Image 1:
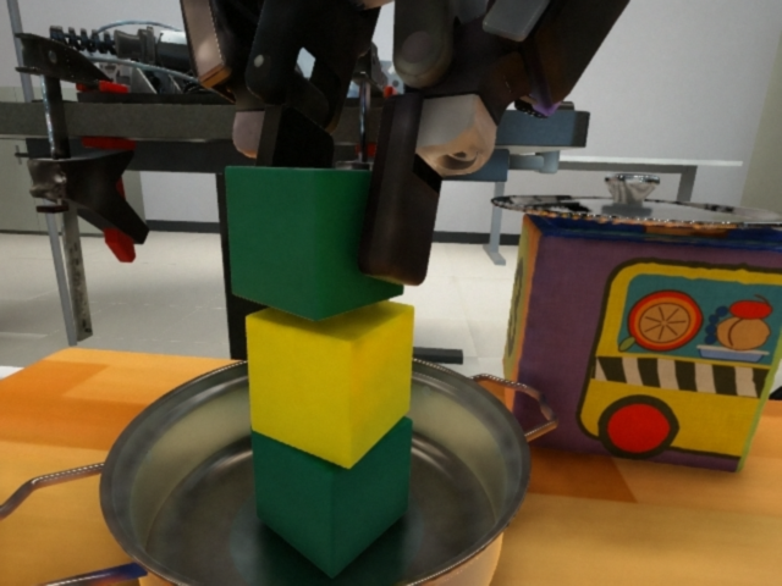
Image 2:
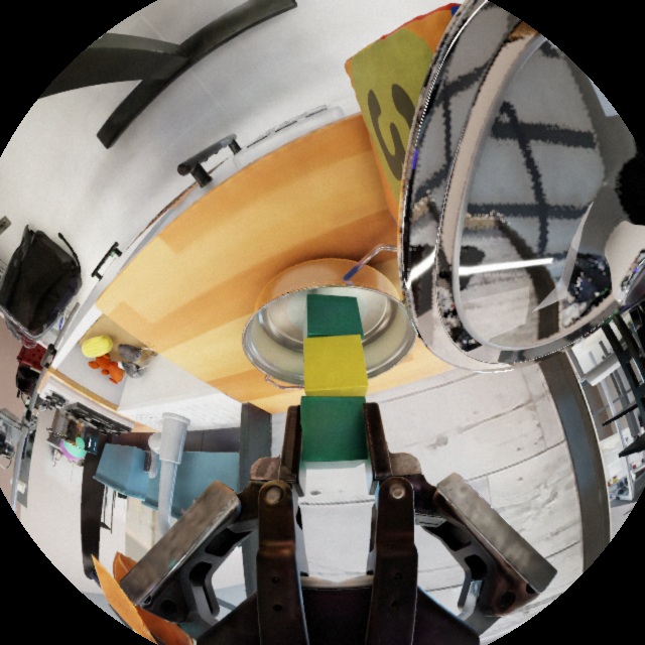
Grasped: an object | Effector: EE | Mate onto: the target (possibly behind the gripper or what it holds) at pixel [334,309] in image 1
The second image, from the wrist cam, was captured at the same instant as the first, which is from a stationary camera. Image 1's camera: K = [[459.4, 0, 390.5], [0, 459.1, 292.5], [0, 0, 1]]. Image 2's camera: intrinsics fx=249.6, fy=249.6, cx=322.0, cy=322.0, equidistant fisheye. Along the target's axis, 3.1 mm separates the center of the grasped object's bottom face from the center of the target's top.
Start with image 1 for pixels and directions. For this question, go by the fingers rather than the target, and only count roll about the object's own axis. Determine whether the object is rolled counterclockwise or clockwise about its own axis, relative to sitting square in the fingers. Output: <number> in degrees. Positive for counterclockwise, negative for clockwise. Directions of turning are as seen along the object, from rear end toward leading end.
-10.6
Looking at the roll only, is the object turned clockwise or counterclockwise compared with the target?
Clockwise
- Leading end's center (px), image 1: [319, 295]
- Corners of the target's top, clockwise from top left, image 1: [243, 315], [322, 286], [416, 305], [351, 342]
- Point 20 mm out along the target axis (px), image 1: [334, 225]
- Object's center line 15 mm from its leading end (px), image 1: [319, 232]
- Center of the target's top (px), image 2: [336, 400]
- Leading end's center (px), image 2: [329, 407]
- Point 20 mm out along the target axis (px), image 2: [339, 439]
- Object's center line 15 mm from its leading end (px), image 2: [330, 436]
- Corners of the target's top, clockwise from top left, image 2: [303, 390], [369, 386], [362, 408], [309, 411]
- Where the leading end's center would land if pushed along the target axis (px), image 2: [328, 401]
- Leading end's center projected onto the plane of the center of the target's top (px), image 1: [319, 307]
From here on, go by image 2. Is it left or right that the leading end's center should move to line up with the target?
Right
